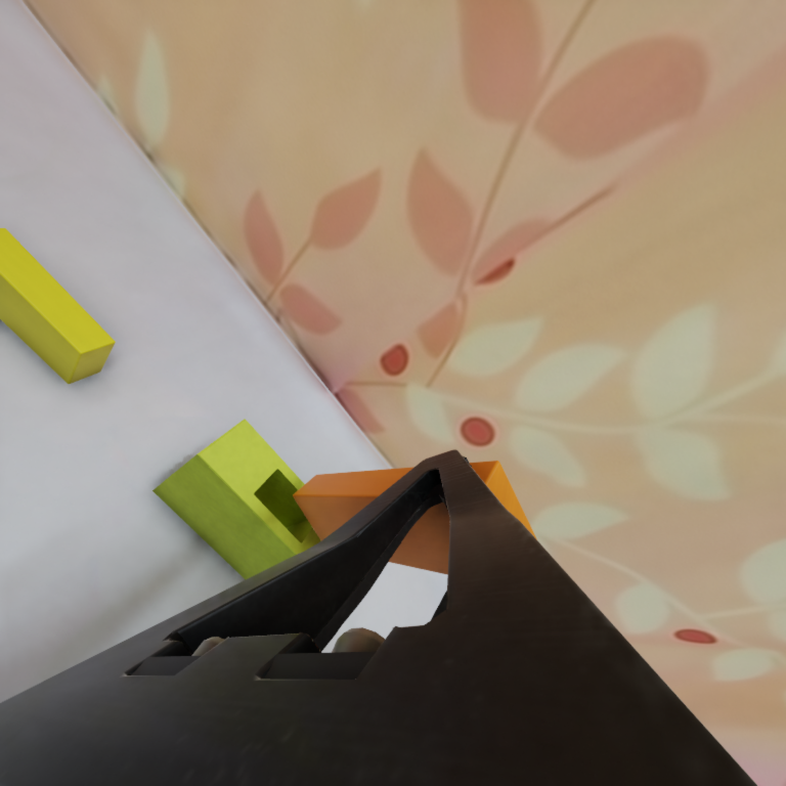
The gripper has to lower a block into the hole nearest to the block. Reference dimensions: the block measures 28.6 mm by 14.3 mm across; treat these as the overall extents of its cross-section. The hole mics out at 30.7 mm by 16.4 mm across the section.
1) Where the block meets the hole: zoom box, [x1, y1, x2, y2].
[200, 350, 510, 660]
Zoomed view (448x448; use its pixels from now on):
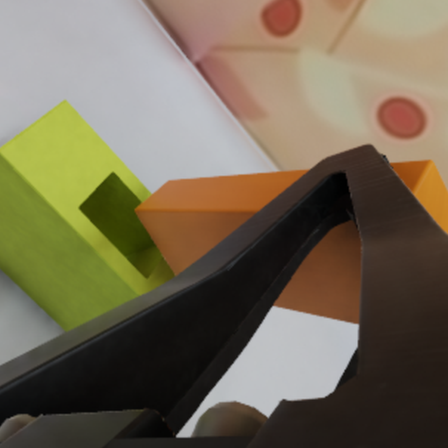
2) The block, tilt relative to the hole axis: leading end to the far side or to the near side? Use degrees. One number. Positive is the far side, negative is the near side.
+9
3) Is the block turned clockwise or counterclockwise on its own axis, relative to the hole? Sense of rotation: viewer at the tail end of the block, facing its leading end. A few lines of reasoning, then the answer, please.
Across its leading end, its midline runs from [151, 194] to [198, 269]
Matched to the hole, that would run from [147, 197] to [202, 265]
So it's rolled about 7° clockwise
=> Clockwise
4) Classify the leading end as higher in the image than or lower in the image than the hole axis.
Lower
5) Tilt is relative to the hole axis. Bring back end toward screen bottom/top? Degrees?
Toward screen top, 12°
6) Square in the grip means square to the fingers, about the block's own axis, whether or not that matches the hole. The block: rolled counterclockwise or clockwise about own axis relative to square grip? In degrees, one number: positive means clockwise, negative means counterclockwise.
0
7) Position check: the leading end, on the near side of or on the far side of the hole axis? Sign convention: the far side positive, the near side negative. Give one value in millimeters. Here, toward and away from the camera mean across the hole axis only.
+5.5
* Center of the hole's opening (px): [129, 224]
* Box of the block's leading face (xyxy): [132, 179, 214, 287]
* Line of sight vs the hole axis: 34°
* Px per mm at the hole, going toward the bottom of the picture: 3.3
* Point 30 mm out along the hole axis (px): [189, 198]
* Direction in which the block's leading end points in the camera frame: [-0.69, 0.22, 0.69]
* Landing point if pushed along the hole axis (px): [151, 241]
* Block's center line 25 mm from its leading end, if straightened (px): [230, 211]
